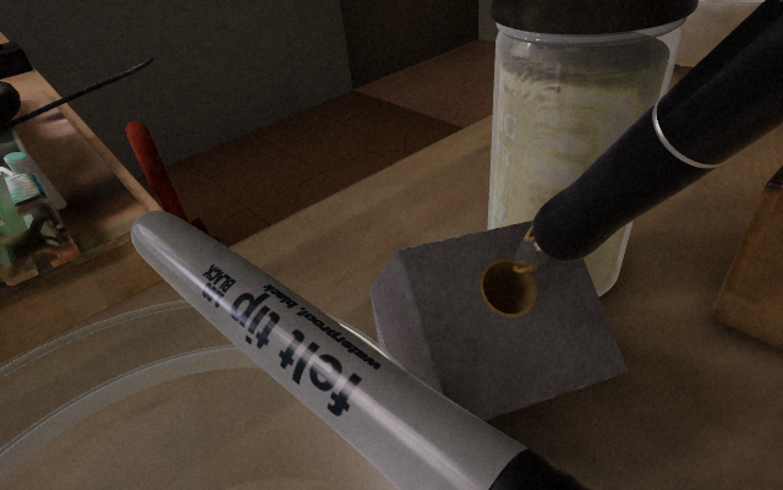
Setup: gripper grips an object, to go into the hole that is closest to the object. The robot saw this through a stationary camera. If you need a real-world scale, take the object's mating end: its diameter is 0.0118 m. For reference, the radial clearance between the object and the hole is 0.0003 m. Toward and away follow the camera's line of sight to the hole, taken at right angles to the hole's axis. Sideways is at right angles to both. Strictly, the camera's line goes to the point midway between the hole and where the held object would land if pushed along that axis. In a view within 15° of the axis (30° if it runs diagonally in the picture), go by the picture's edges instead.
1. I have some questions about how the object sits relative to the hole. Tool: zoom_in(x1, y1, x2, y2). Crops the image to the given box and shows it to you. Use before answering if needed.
zoom_in(440, 150, 660, 370)
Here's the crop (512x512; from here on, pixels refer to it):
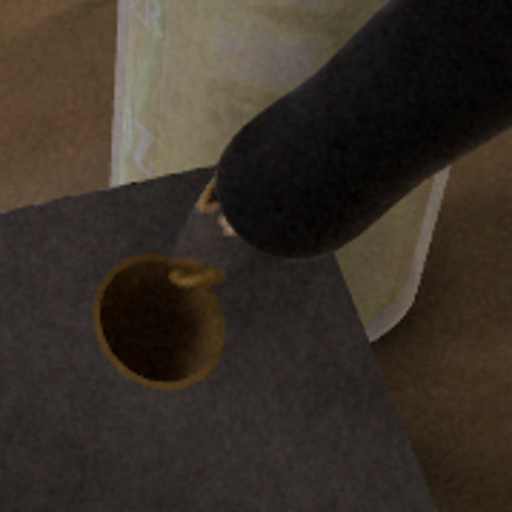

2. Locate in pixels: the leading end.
(180, 274)

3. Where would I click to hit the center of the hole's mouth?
(159, 320)

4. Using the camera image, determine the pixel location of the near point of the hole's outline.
(110, 349)

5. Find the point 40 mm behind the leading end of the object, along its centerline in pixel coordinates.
(448, 63)

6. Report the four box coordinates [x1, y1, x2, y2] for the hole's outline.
[100, 260, 217, 382]

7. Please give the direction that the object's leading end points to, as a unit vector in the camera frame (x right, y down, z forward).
[-0.19, 0.37, 0.91]

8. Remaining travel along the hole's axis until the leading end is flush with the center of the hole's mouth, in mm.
8.2 mm

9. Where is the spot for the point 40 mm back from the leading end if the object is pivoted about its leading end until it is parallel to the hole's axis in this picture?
(465, 99)

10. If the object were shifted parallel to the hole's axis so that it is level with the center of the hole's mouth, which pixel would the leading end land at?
(144, 296)
